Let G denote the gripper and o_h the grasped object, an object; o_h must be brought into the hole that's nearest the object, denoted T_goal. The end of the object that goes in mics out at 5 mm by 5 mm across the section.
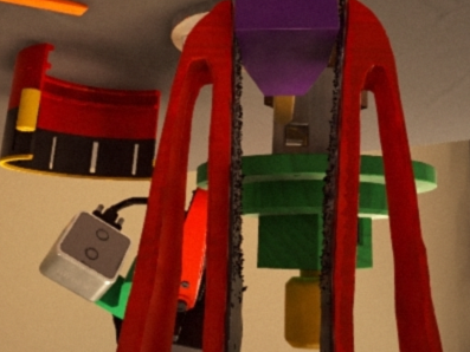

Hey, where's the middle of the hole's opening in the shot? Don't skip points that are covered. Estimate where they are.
(296, 134)
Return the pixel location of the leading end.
(282, 116)
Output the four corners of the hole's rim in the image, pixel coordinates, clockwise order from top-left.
(286, 124), (307, 124), (306, 145), (285, 145)
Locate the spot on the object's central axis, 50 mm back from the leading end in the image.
(284, 60)
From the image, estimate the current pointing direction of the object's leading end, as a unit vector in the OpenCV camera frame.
[-0.05, 0.28, 0.96]
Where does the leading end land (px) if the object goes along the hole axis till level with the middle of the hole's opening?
(282, 117)
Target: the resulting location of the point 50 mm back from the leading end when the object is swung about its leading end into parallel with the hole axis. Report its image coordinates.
(289, 61)
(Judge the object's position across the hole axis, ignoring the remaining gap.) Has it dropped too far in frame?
No
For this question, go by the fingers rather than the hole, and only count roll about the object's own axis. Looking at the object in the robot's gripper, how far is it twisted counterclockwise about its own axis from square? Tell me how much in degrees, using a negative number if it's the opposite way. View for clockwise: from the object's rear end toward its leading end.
2
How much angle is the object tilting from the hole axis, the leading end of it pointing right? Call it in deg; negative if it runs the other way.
1
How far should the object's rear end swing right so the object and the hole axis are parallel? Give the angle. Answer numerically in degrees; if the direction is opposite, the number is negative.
1
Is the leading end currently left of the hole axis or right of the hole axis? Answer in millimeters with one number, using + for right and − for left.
-3.8
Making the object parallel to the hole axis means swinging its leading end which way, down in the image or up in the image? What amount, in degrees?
0°
